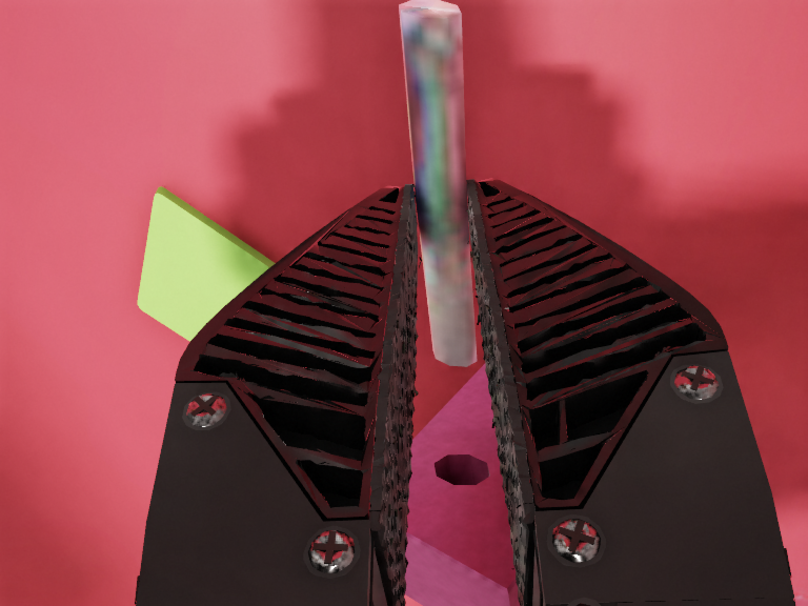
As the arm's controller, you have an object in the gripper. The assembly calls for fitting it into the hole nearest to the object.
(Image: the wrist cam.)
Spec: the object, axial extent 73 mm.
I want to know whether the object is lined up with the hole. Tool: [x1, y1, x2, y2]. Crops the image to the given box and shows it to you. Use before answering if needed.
[290, 200, 690, 600]
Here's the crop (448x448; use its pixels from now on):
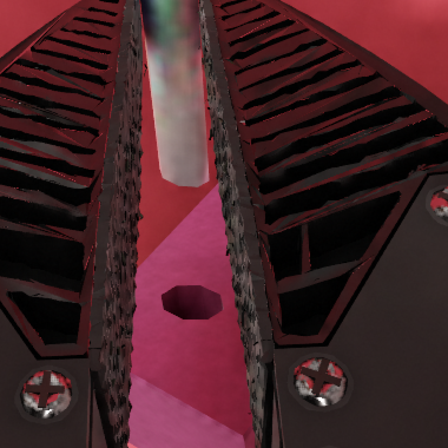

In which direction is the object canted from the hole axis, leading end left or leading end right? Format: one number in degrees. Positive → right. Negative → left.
-3.1

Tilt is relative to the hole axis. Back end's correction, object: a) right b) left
b

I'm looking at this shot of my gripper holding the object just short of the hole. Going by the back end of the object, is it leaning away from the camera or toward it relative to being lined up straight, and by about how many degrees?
Toward the camera, 7.8°

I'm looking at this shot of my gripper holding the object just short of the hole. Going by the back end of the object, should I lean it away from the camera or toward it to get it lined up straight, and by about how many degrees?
Away from the camera, 7.8°

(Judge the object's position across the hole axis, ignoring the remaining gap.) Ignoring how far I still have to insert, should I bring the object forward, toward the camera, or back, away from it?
I should bring it forward.

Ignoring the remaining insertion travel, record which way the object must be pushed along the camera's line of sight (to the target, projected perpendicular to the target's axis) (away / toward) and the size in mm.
Toward, 5.2 mm

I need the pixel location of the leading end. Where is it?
(184, 174)

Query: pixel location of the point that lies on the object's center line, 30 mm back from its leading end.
(175, 46)

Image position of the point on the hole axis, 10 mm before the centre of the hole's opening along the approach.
(185, 265)

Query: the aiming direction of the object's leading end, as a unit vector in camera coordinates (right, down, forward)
[0.09, 0.70, 0.71]

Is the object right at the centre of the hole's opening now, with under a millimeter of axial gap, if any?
no

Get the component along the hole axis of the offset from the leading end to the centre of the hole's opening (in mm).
27.4 mm

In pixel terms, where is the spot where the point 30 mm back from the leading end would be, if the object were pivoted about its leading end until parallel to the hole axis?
(162, 32)

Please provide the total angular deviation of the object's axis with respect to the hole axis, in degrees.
8.3°
